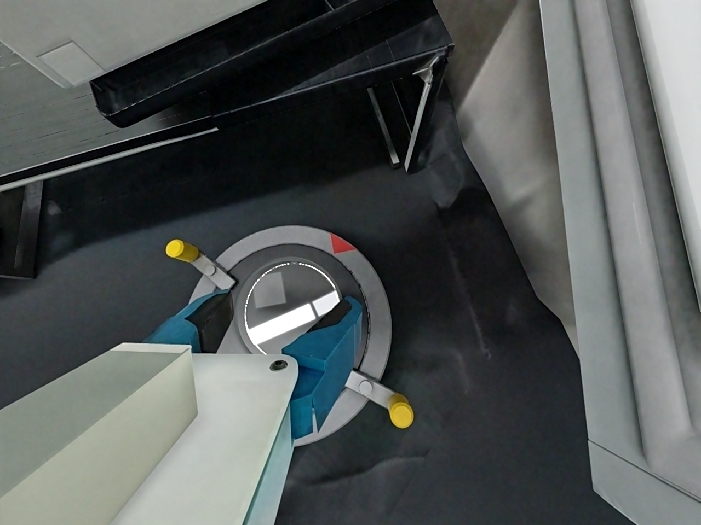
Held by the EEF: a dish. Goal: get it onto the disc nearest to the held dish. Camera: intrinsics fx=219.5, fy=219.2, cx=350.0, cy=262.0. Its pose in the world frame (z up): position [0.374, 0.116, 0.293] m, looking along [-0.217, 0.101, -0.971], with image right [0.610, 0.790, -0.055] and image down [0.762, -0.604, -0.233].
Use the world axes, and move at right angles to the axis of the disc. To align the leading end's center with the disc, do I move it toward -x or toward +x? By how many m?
-x, 0.0002 m

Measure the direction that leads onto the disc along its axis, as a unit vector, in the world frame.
[0.00, 0.00, -1.00]

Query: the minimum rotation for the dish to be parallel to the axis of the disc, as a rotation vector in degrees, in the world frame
[-4, -3, 0]

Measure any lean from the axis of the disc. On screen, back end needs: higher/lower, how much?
Higher, 5.1°

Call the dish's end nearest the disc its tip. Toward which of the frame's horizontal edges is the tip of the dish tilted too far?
Toward the top edge

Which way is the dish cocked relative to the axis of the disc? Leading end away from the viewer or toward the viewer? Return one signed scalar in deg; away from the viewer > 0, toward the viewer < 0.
-1.7

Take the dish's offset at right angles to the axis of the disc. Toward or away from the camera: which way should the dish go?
Away from the camera

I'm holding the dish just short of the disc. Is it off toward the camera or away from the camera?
It's off toward the camera.

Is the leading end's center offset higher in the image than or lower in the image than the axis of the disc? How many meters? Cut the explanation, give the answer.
Higher, 0.0114 m

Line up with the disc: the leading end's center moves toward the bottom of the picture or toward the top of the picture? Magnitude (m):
Down, 0.0114 m

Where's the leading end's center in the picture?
(291, 311)

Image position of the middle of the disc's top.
(284, 323)

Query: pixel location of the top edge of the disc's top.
(287, 243)

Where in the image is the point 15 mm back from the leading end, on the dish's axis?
(285, 312)

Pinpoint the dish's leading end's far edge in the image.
(243, 312)

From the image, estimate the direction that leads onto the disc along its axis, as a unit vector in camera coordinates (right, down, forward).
[0.05, 0.23, 0.97]

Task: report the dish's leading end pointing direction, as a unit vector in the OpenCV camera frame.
[0.08, 0.14, 0.99]

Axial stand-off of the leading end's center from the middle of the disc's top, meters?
Hard to tell from this far: about 0.0120 to 0.0370 m. A closer look would help.

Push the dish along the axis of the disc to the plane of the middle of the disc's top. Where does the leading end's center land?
(300, 311)

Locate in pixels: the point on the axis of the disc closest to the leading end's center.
(273, 324)

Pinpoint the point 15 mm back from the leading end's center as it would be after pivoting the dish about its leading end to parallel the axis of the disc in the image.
(286, 310)
